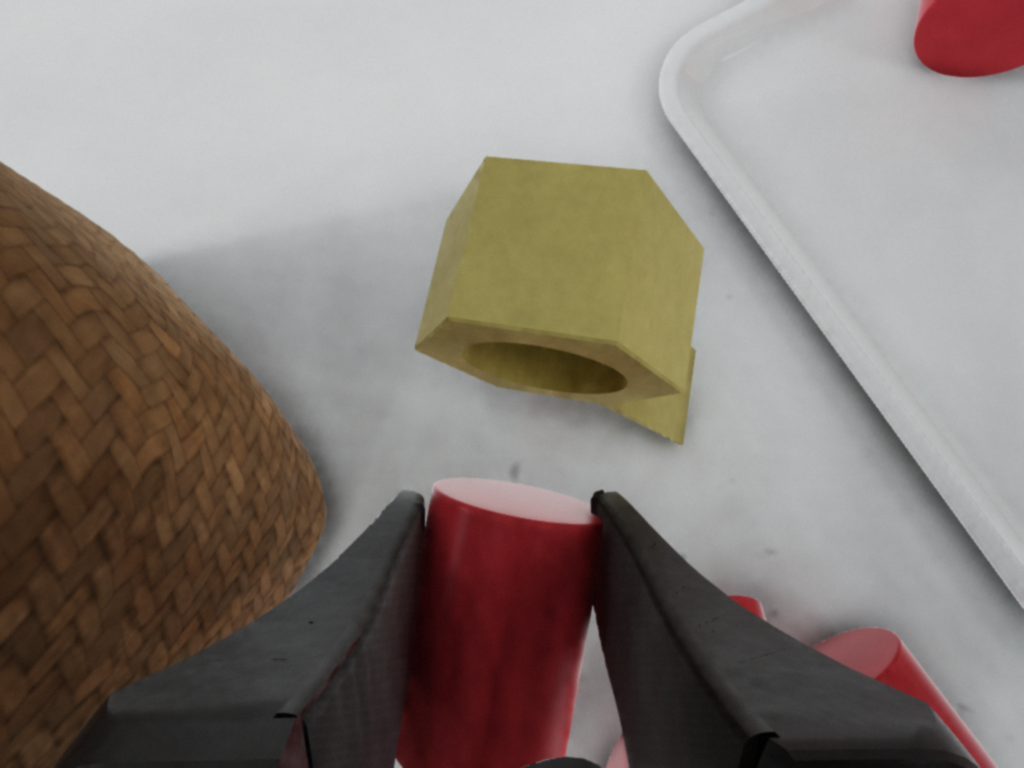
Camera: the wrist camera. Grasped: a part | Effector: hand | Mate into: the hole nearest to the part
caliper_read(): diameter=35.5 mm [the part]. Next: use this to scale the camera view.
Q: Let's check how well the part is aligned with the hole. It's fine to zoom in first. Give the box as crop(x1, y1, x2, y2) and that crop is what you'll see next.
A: crop(310, 158, 920, 768)
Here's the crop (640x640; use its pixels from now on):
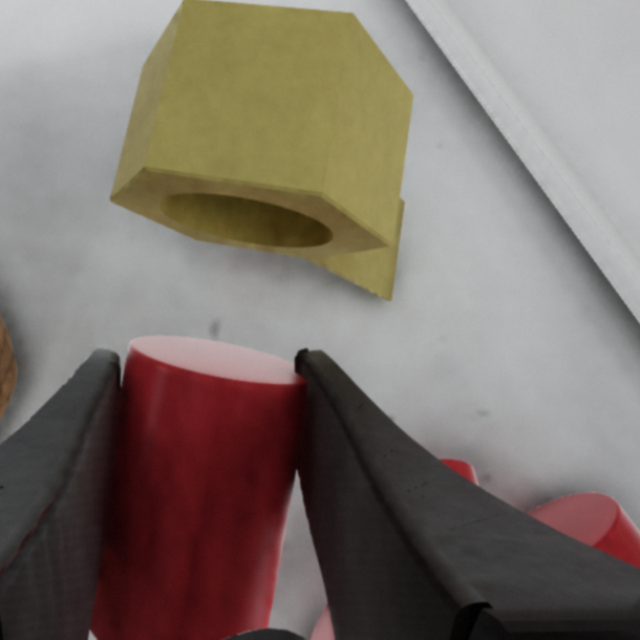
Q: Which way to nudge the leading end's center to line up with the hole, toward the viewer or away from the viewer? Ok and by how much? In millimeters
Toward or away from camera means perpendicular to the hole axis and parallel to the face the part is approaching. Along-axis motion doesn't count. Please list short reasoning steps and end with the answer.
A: Leading end at [220, 356], hole at [244, 223]
Gap along the axis ≈ 28.6 mm
Pushed straight in, it lands at [248, 215]
Its miss has a component of 8.2 px toward the viewer
Scale that way ≈ 1.18 px/mm
Offset = 8.2 / 1.18 = 6.9 mm
Answer: 6.9 mm away
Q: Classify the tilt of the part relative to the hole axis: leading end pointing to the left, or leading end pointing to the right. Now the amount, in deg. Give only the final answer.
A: 1 degree left
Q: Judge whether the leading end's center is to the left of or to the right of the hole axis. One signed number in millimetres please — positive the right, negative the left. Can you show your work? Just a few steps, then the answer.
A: Leading end at [220, 356], hole at [244, 223]
Gap along the axis ≈ 28.6 mm
Pushed straight in, it lands at [248, 215]
Its miss has a component of 2.3 px to the right
Scale that way ≈ 4.79 px/mm
Offset = 2.3 / 4.79 = 0.5 mm
Answer: 0.5
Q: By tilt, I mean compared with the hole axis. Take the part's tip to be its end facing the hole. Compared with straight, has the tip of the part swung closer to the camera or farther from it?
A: closer
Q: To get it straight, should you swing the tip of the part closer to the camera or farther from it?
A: farther
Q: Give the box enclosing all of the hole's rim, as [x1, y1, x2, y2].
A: [158, 193, 333, 247]
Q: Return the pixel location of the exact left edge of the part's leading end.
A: [130, 339]
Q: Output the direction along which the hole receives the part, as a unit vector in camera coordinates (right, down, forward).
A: [0.20, -0.96, 0.21]
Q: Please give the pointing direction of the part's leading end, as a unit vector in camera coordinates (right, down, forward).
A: [0.18, -0.98, 0.01]
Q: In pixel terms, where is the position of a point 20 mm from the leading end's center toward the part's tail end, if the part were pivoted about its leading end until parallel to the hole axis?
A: [199, 464]
